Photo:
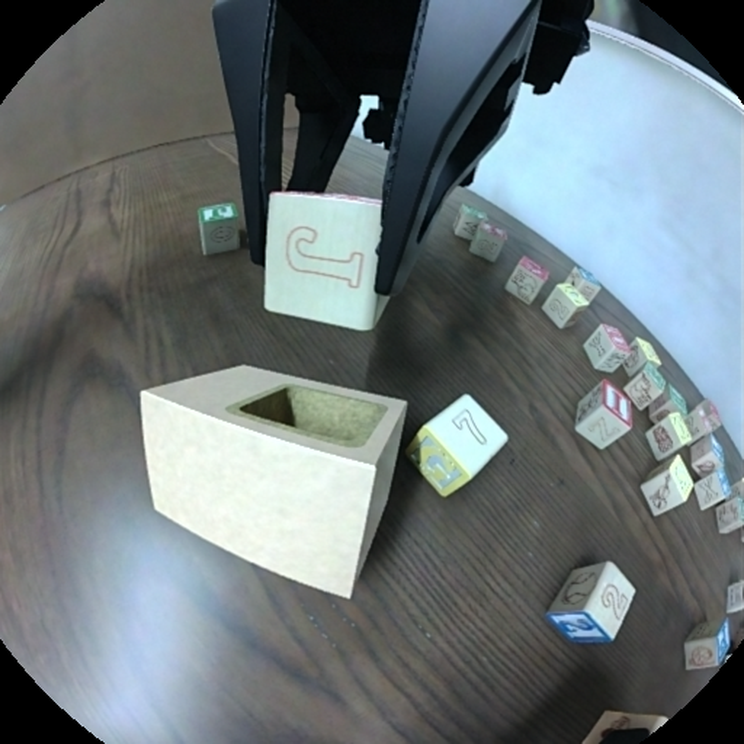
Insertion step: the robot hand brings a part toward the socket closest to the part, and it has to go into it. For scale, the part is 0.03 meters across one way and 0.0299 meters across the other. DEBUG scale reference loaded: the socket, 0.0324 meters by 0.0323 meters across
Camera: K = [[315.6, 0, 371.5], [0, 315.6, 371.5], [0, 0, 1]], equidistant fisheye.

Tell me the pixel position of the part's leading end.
(332, 301)
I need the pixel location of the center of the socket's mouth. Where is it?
(314, 408)
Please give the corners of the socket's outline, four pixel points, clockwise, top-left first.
(233, 409), (290, 385), (380, 406), (351, 443)
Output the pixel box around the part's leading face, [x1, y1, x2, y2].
[260, 280, 390, 333]
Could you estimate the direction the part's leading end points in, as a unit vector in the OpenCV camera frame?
[-0.15, 0.83, 0.54]
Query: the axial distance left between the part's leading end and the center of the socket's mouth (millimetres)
30.2 mm
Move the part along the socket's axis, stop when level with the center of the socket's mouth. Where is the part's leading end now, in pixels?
(318, 401)
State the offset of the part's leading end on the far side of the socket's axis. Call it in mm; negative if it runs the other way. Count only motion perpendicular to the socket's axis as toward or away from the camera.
6.7
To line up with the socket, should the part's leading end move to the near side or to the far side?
near side
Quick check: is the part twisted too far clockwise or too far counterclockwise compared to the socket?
counterclockwise
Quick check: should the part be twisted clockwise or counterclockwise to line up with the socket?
clockwise
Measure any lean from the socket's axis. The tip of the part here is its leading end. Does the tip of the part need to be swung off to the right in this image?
No.
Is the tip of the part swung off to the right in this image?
Yes.
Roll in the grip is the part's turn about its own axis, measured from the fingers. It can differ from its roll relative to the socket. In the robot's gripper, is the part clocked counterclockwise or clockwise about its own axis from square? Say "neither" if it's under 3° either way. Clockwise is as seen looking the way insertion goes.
counterclockwise
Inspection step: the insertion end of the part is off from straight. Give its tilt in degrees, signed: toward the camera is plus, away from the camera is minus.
-21°
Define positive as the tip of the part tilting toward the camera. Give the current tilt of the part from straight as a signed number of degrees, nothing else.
-21
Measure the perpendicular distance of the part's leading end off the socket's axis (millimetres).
6.8 mm
